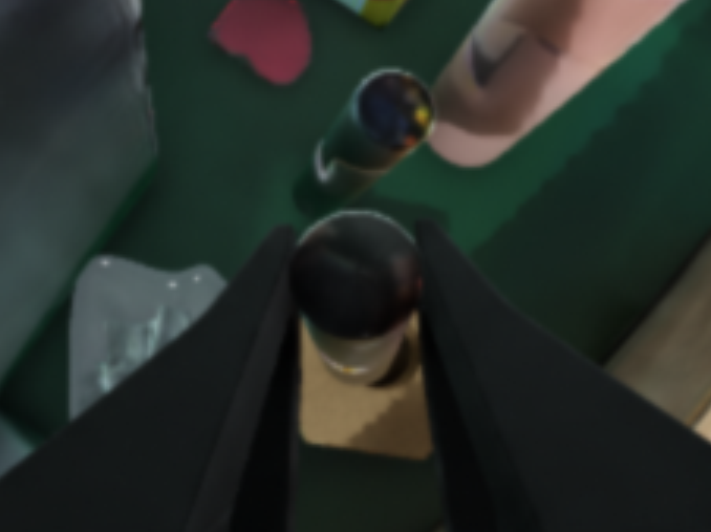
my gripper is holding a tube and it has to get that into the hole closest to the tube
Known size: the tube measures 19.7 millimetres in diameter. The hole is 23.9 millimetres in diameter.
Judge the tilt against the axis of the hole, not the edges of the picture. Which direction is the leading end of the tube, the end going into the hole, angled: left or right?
right
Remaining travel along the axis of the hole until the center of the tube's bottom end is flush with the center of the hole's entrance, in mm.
Unclear when looking along the axis: about 12 to 36 mm. A side view would settle it.
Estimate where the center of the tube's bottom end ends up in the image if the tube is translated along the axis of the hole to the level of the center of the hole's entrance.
[346, 351]
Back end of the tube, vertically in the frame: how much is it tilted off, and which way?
6°, up
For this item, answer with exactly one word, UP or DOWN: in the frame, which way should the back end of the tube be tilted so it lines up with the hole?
DOWN
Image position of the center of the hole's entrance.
[384, 351]
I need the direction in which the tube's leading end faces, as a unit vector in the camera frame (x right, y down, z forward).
[-0.05, 0.47, 0.88]
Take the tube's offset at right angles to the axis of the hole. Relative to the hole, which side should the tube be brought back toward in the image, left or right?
Right
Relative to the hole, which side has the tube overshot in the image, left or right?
Left
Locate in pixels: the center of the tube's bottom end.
[357, 350]
